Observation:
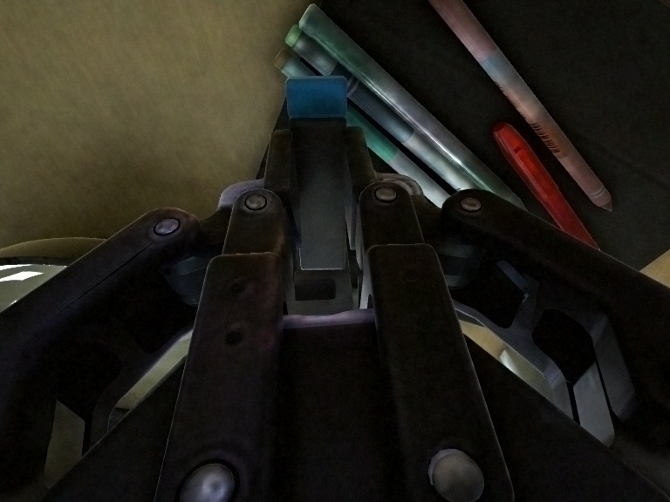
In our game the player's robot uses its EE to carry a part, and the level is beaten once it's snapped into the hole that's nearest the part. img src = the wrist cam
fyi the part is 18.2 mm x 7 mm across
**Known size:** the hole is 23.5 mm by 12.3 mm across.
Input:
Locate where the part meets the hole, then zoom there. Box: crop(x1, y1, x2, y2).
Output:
crop(140, 40, 420, 320)
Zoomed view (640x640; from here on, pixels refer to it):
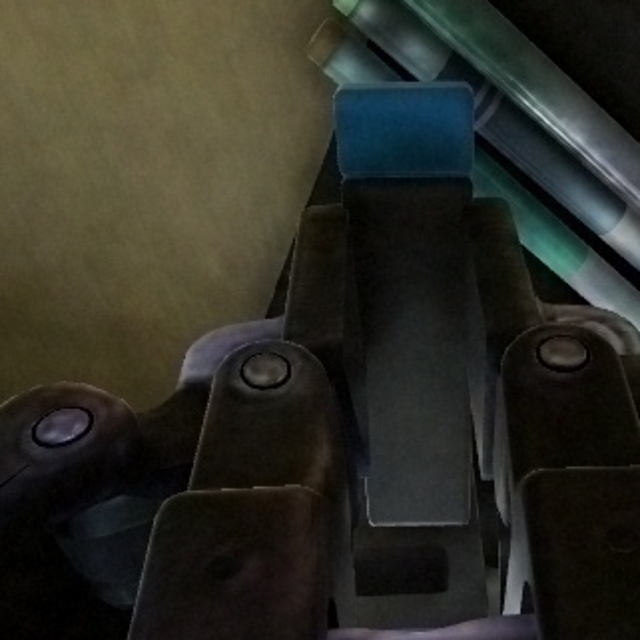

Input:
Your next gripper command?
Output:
Tilt the part's rear end 4° toward the viewer, pivoting on its leading end. Move the part 7 mm to the left. Then push it straight in.

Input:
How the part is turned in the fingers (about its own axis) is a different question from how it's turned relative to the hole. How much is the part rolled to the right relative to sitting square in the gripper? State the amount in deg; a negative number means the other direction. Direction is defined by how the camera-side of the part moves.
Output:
-2

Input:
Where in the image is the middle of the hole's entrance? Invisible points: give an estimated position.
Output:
[387, 570]

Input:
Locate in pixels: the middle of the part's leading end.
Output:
[419, 516]

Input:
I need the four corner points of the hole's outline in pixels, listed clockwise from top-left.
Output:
[326, 549], [447, 545], [450, 592], [322, 598]

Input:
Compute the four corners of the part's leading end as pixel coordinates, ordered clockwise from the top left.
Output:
[370, 505], [468, 503], [470, 528], [368, 530]

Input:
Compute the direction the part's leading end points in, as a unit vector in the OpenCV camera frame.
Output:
[0.01, 0.81, 0.59]

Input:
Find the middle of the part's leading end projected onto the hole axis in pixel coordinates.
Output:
[383, 525]

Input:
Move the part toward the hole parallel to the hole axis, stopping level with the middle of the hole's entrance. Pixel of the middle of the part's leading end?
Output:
[421, 562]

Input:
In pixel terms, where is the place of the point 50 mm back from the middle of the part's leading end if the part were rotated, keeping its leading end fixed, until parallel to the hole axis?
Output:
[408, 258]
